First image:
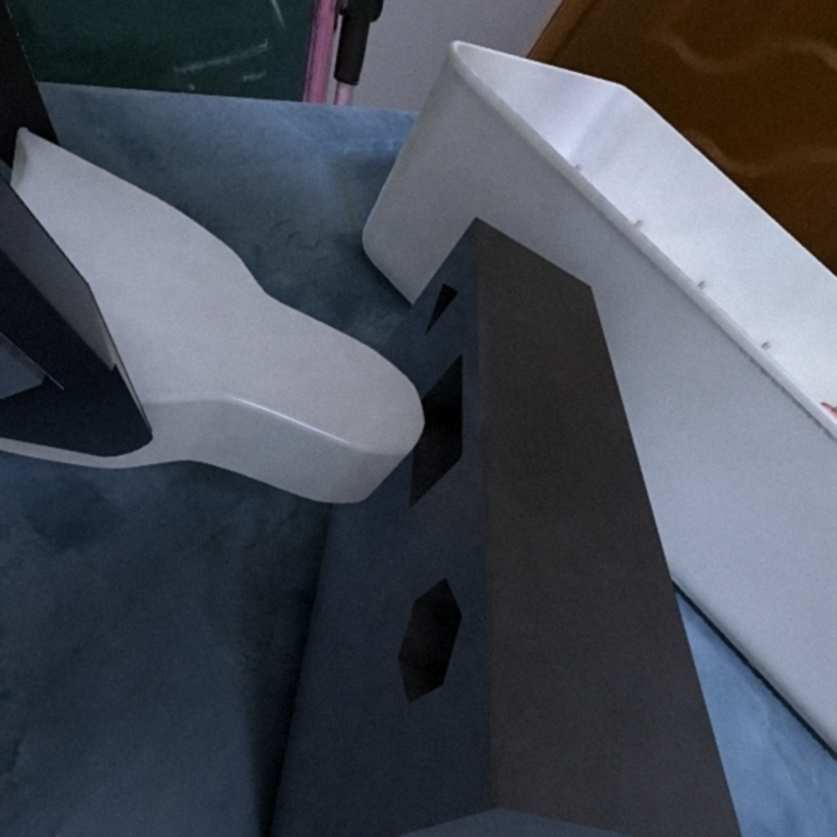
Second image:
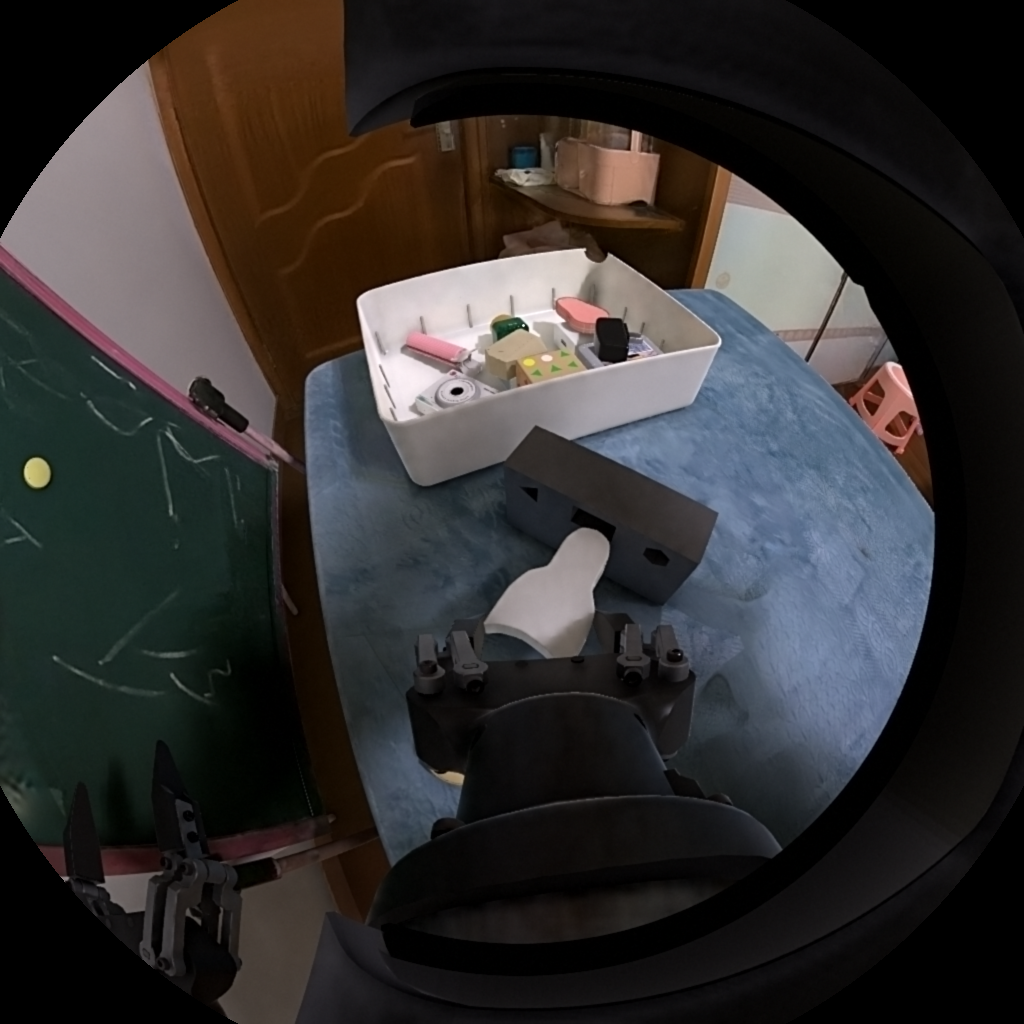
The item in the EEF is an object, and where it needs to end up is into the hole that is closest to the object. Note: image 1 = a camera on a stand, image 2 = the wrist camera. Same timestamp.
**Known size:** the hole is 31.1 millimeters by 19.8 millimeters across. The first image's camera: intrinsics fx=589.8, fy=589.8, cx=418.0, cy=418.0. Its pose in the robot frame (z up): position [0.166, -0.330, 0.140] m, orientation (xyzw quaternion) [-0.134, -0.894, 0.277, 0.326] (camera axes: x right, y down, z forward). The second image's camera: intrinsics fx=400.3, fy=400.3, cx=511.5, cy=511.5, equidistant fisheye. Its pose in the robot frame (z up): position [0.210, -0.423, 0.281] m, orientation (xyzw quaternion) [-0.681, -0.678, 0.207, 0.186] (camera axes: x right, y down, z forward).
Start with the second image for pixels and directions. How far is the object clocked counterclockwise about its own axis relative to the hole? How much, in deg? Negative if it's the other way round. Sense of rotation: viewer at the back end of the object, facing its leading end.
1.2

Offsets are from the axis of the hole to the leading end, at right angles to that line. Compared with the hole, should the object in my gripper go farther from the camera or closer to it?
It should go closer to the camera.

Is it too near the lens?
No

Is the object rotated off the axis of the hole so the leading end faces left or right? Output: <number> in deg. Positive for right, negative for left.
0.7
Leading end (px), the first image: (403, 447)
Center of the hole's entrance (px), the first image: (436, 427)
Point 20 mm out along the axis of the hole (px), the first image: (353, 389)
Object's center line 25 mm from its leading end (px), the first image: (293, 396)
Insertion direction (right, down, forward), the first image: [0.86, 0.39, 0.33]
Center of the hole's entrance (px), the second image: (592, 523)
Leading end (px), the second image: (595, 537)
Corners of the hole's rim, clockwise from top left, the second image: (572, 504), (616, 527), (610, 542), (570, 521)
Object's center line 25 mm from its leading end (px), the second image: (577, 567)
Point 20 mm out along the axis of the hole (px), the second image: (577, 547)
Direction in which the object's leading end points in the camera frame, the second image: [0.55, -0.70, 0.45]
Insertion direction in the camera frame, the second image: [0.55, -0.72, 0.43]
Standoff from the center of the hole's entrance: 5.8 mm
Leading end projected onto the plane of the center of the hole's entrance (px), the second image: (599, 530)
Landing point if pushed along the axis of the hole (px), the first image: (427, 457)
